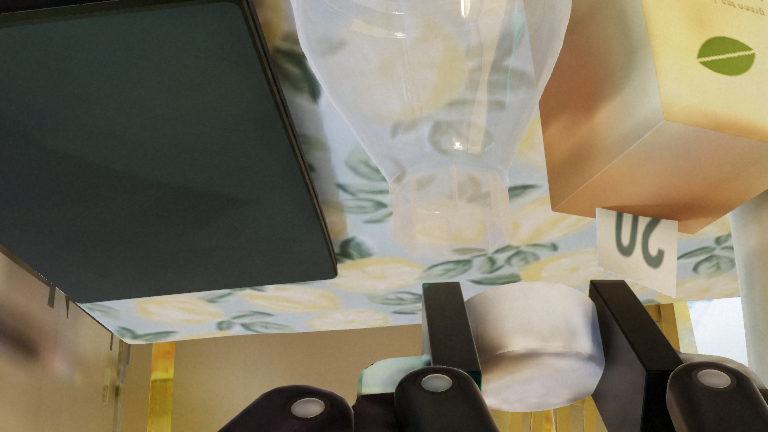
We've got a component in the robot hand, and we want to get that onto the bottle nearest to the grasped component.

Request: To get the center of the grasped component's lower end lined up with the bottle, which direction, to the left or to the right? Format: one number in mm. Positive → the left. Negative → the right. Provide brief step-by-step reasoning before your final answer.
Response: Leading end at [523, 316], bottle at [453, 237]
Gap along the axis ≈ 15.1 mm
Pushed straight on, it lands at [514, 245]
Its miss has a component of 59.9 px to the right
Scale that way ≈ 5.09 px/mm
Offset = 59.9 / 5.09 = 11.8 mm
Answer: +11.8
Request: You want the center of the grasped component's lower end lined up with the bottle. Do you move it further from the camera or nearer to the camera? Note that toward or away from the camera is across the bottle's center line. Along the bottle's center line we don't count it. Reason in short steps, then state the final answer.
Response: Leading end at [523, 316], bottle at [453, 237]
Gap along the axis ≈ 15.1 mm
Pushed straight on, it lands at [514, 245]
Its miss has a component of 13.5 px further from the camera
Scale that way ≈ 2.0 px/mm
Offset = 13.5 / 2.0 = 6.8 mm
Answer: nearer
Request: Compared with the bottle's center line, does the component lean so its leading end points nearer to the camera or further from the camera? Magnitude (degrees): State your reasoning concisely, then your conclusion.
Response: If it were straight, the component would be seen about 72° from end-on
It's seen about 61° from end-on
Its back end leans 72 - 61 = 11° nearer to the camera, so its leading end points further from the camera
Answer: further, 11°
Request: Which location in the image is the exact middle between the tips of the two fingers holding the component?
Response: [521, 326]
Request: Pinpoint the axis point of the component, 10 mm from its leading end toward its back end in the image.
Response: [529, 363]
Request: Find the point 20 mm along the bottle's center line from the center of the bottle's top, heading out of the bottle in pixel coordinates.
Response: [462, 336]
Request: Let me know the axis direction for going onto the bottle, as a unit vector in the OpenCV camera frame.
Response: [-0.05, -0.90, 0.43]
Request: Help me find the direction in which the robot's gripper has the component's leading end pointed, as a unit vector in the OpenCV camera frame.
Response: [-0.01, -0.81, 0.58]
